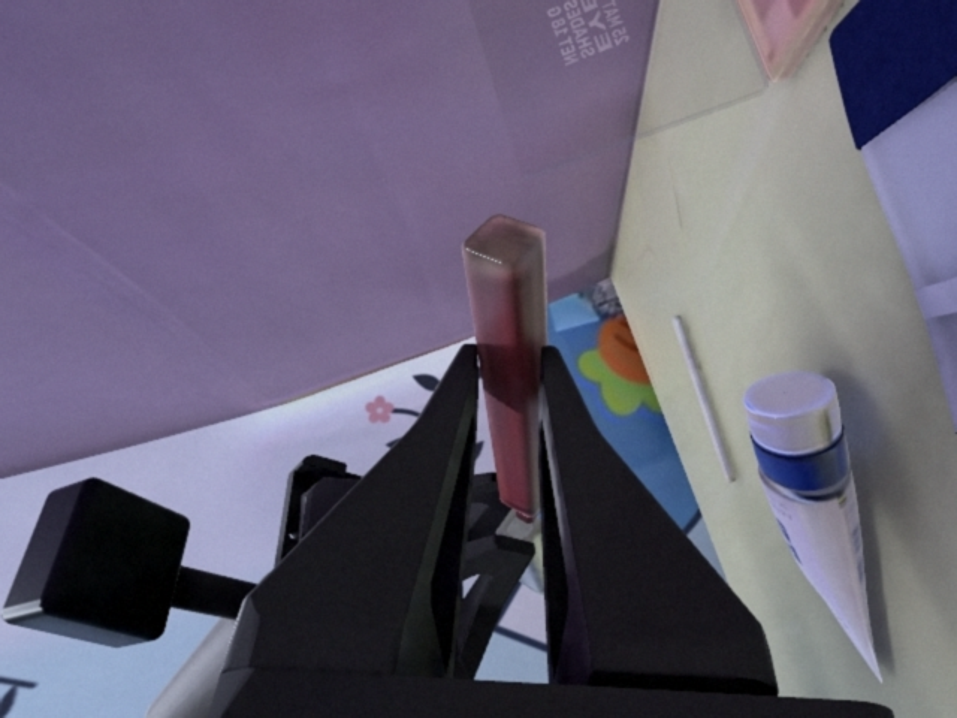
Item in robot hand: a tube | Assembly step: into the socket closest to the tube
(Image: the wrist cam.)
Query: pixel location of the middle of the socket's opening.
[520, 528]

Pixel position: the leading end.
[527, 512]

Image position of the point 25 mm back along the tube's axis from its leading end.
[523, 470]

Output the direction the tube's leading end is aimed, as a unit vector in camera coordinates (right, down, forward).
[0.10, 0.65, 0.75]

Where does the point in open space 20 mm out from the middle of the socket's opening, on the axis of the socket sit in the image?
[507, 499]

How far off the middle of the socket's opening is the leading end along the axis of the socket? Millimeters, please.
1.5 mm

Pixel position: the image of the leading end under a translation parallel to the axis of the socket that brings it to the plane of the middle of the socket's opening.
[528, 514]

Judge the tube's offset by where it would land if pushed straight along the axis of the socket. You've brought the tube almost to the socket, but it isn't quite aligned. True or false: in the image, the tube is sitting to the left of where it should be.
False

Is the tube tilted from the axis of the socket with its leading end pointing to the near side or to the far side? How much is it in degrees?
0°

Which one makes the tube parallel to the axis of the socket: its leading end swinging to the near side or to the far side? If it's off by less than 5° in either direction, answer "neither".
neither

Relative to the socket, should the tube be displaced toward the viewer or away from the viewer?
Toward the viewer

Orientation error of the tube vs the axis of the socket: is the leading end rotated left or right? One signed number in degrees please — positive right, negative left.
-7

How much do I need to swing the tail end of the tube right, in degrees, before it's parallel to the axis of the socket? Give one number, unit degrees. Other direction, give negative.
-7
